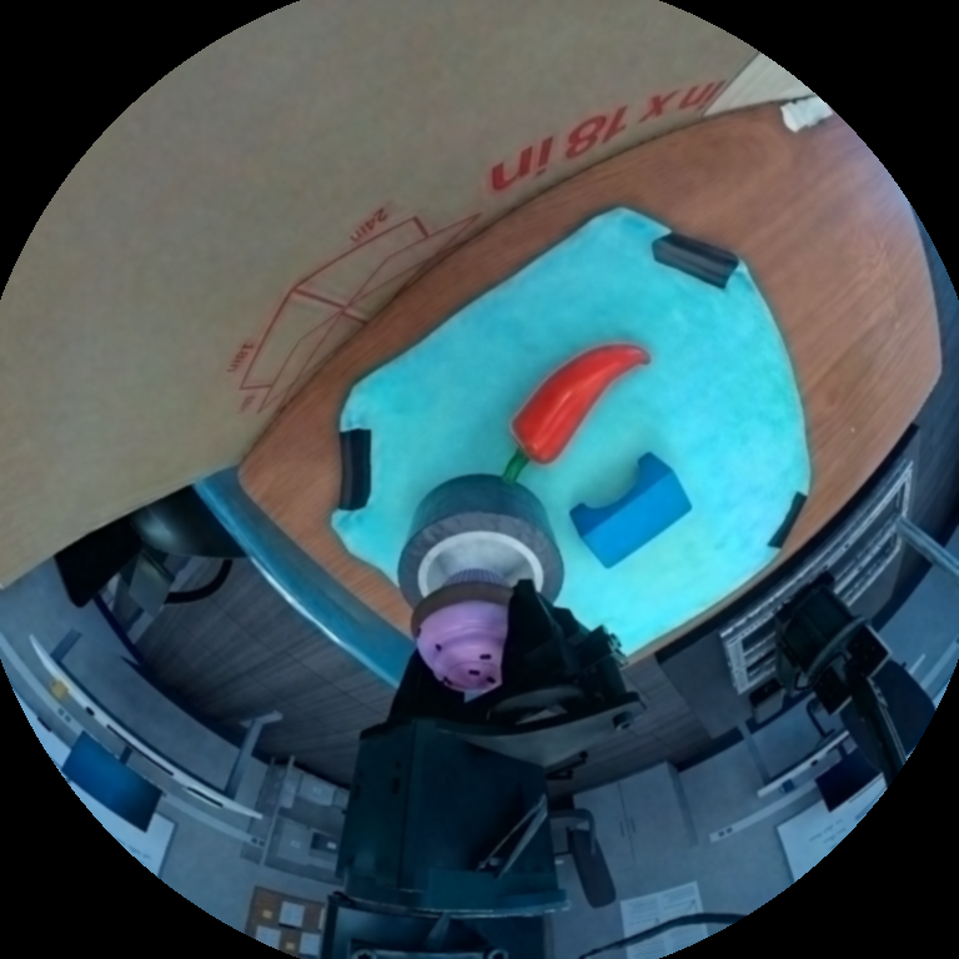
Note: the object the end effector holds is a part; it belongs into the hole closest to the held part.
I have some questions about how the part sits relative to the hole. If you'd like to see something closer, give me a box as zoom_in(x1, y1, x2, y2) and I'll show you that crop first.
zoom_in(290, 420, 620, 750)
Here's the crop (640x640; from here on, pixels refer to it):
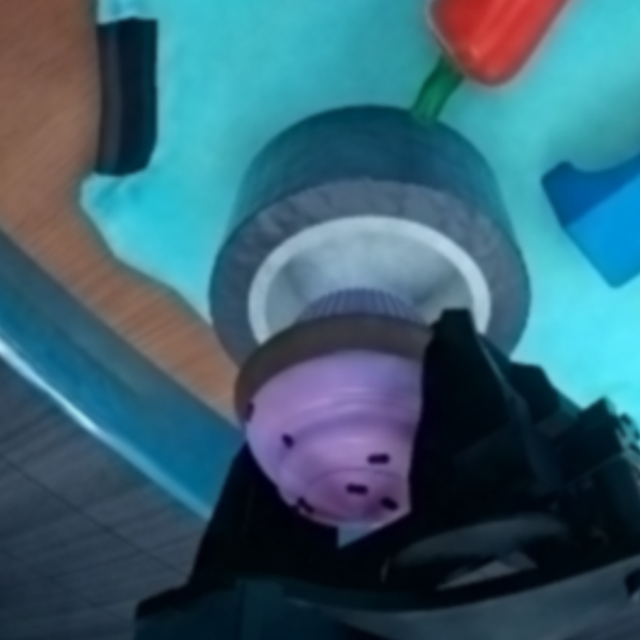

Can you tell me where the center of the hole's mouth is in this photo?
(369, 317)

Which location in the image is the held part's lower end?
(360, 335)

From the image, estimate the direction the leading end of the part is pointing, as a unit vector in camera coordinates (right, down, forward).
[-0.01, -0.40, 0.92]

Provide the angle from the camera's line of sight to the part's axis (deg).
41.9°

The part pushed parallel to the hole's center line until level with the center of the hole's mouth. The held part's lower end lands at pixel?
(360, 293)

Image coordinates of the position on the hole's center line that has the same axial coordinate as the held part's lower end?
(369, 359)

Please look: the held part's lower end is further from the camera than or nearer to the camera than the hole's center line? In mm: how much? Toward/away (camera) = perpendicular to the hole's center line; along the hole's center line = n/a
nearer, 7.9 mm

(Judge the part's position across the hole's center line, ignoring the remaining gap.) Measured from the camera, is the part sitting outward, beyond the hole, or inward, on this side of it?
Inward

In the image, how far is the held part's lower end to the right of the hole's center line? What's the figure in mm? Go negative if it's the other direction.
-2.3

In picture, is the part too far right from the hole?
No

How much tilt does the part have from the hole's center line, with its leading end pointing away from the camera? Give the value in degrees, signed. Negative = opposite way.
1.0

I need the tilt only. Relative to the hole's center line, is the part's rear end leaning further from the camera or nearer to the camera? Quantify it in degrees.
nearer, 1.0°

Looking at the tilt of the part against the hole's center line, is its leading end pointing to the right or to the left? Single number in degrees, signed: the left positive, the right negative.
0.5

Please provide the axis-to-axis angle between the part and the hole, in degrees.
1.1°
